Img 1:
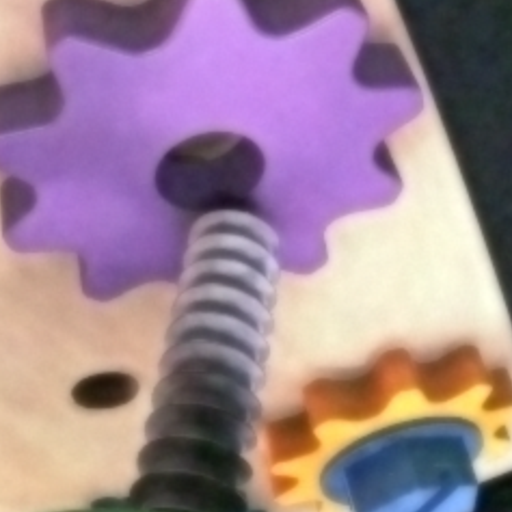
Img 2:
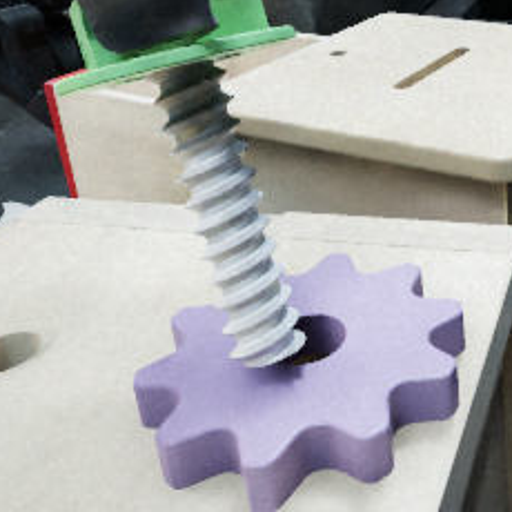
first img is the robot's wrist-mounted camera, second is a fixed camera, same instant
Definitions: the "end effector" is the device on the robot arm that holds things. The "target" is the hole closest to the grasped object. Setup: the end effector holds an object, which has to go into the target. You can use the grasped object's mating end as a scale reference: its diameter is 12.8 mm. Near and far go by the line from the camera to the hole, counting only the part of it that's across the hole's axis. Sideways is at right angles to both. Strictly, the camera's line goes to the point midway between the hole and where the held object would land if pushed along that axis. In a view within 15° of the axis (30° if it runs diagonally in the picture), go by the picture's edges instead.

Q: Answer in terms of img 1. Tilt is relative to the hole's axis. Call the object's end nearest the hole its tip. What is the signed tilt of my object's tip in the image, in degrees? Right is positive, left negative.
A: 18°
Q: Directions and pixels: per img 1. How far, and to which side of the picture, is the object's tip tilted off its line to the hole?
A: 18° to the right
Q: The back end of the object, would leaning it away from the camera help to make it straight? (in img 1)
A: Yes
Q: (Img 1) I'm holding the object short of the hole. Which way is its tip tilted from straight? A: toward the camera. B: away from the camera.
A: B
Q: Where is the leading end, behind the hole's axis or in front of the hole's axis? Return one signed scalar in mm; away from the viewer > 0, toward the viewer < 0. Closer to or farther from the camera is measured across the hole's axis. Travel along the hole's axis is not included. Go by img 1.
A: 8.4
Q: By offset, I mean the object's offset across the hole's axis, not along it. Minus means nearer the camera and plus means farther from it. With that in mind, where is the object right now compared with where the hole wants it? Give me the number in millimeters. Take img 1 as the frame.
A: +8.4 mm
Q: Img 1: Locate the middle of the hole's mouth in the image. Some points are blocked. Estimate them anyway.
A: (210, 173)
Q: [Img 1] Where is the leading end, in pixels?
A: (234, 238)
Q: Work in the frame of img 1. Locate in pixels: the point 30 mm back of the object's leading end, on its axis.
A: (195, 445)
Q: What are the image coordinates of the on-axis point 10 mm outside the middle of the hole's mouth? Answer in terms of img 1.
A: (227, 236)
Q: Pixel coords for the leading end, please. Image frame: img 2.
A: (273, 351)
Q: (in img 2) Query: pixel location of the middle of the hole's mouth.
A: (306, 338)
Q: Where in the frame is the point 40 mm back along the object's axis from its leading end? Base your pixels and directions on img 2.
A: (199, 108)
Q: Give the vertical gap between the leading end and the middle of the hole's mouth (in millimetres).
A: 3.7 mm
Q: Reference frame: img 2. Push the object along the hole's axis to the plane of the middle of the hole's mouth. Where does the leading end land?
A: (276, 370)
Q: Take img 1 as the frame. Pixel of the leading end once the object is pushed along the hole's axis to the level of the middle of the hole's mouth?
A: (227, 216)
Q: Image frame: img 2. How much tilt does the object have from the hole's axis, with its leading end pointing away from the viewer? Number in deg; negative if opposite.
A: -18
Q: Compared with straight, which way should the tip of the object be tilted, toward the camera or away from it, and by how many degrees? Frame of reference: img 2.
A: Away from the camera, 18°
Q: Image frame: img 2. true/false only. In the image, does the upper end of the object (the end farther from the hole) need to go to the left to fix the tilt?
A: false
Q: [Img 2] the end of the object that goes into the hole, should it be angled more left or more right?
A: left
